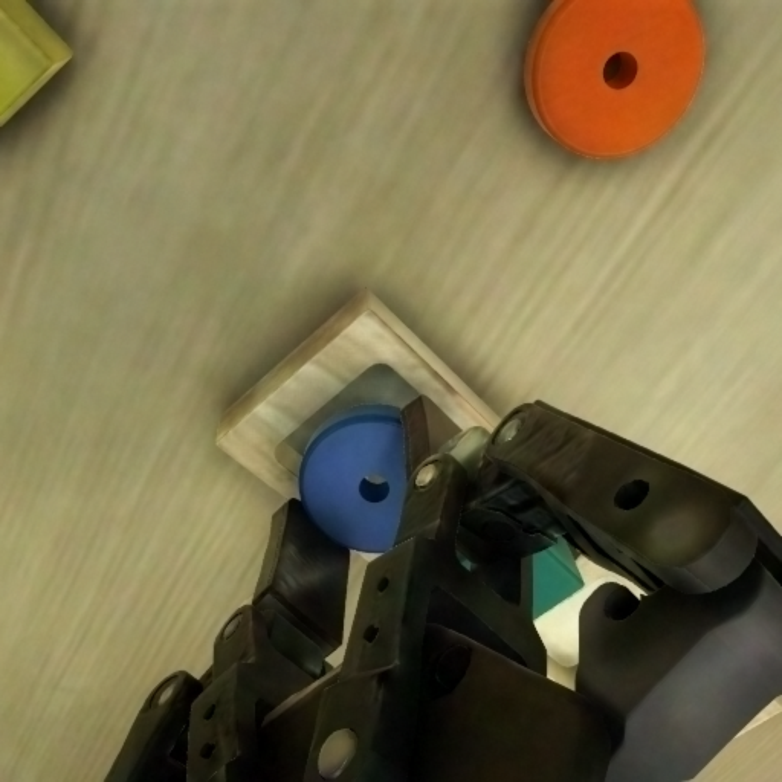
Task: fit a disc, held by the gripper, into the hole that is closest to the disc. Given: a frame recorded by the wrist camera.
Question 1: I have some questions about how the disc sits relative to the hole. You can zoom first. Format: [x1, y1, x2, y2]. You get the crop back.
[120, 170, 520, 570]
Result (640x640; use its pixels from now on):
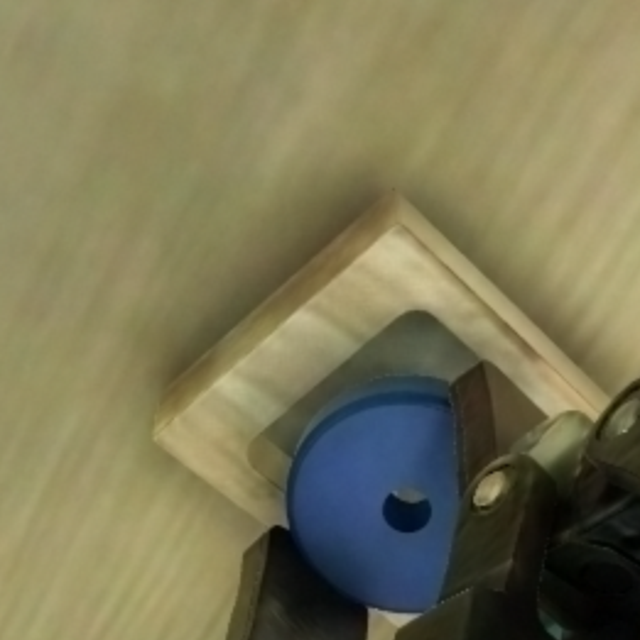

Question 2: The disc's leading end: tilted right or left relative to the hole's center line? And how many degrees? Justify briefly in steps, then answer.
Leading end at [411, 481]
10 mm back along its center line: [406, 509]
If it were straight, that would be at [416, 519]
The difference has a component of 8.5 px left
At about 6.58 px/mm, that's 8.5 / 6.58 = 1.3 mm
Its rear end leans asin(1.3 / 10) = 7° that way, so its leading end points right
Answer: Right, 7°

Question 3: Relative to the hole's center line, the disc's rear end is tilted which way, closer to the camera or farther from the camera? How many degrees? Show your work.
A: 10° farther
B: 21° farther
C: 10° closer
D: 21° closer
Leading end at [411, 481]
10 mm back along its center line: [406, 509]
If it were straight, that would be at [416, 519]
The difference has a component of 9.4 px closer to the camera
At about 5.26 px/mm, that's 9.4 / 5.26 = 1.8 mm
Its rear end leans asin(1.8 / 10) = 10° that way, so its leading end points farther from the camera
Answer: C

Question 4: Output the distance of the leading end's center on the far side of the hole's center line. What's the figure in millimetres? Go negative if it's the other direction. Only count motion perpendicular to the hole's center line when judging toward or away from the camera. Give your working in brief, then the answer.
Leading end at [411, 481], hole at [408, 451]
Gap along the axis ≈ 6.0 mm
Pushed straight in, it lands at [408, 459]
Its miss has a component of 7.9 px farther from the camera
Scale that way ≈ 5.05 px/mm
Offset = 7.9 / 5.05 = 1.6 mm
Answer: 1.6
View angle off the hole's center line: 34°
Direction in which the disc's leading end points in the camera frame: [0.06, -0.34, 0.94]
